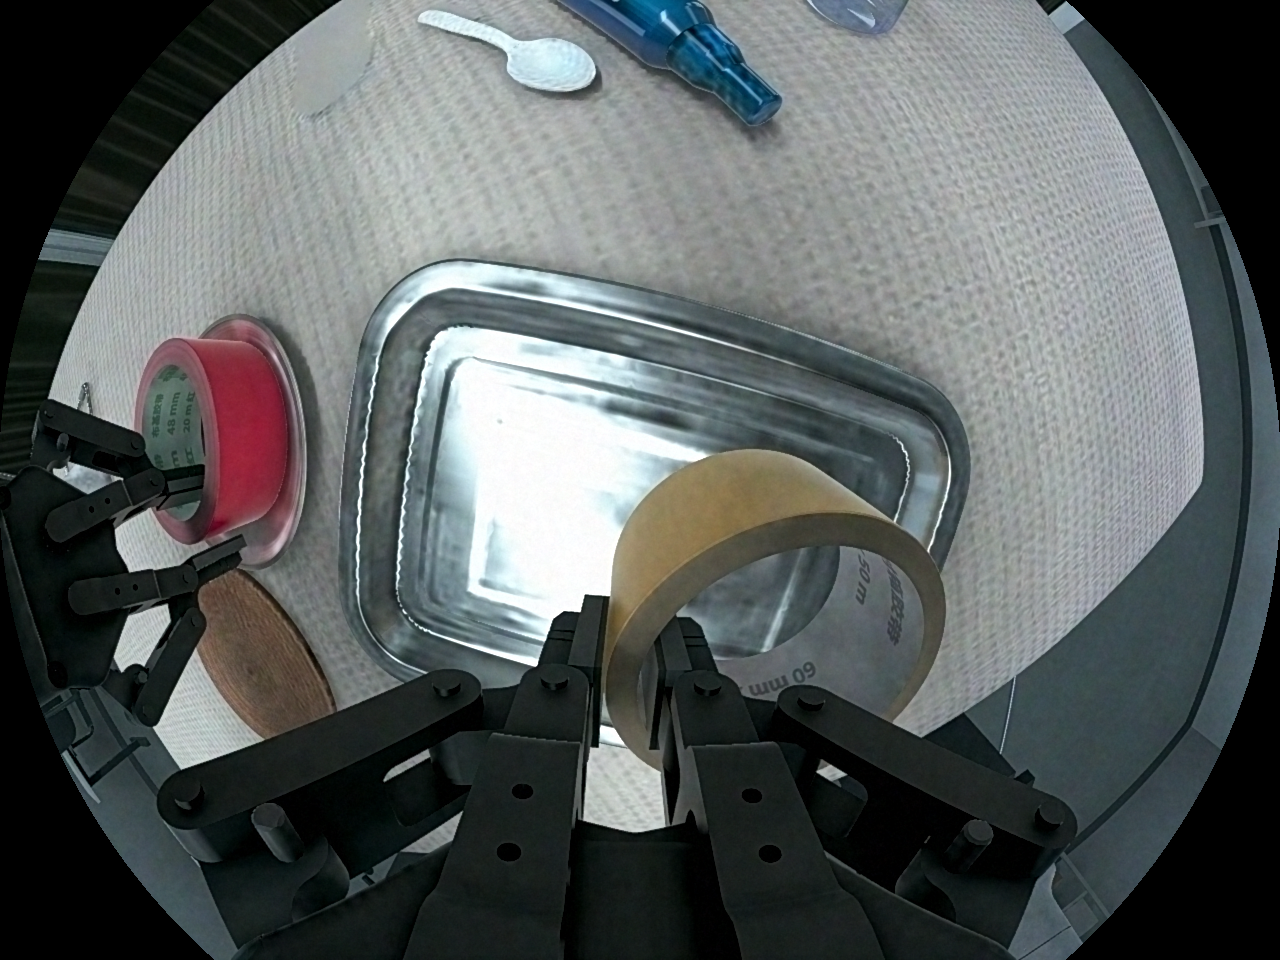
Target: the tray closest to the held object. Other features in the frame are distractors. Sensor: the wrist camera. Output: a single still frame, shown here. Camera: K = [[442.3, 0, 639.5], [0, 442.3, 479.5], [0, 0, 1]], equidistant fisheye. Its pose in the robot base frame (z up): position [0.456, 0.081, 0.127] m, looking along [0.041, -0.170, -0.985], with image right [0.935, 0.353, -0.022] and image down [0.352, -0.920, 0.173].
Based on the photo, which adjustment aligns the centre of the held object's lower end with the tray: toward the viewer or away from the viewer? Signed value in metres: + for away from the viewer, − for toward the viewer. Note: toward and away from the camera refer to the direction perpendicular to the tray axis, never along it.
-0.0115
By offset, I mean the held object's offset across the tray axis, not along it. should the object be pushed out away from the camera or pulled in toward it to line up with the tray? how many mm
pulled in toward the camera, 11.5 mm
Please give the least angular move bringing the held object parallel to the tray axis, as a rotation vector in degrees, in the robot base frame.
[-5, -5, 0]
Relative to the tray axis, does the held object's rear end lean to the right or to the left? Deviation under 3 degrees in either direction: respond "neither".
neither
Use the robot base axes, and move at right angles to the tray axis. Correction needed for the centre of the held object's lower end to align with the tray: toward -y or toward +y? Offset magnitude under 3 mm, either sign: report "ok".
-y
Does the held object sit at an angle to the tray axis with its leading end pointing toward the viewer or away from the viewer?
Toward
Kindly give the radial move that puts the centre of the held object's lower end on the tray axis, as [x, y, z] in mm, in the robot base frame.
[-34.4, -10.0, 0.0]
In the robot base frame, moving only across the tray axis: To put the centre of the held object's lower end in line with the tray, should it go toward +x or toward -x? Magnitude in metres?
0.0344 m -x
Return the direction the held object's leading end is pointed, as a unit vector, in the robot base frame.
[-0.09, 0.09, -0.99]
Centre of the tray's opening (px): (640, 559)
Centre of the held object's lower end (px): (741, 576)
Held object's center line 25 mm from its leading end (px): (760, 615)
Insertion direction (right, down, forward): [0.02, -0.17, 0.98]
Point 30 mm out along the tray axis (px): (638, 593)
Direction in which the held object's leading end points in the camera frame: [-0.03, -0.29, 0.96]
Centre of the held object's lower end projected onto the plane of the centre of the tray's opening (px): (736, 566)
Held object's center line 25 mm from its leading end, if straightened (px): (757, 607)
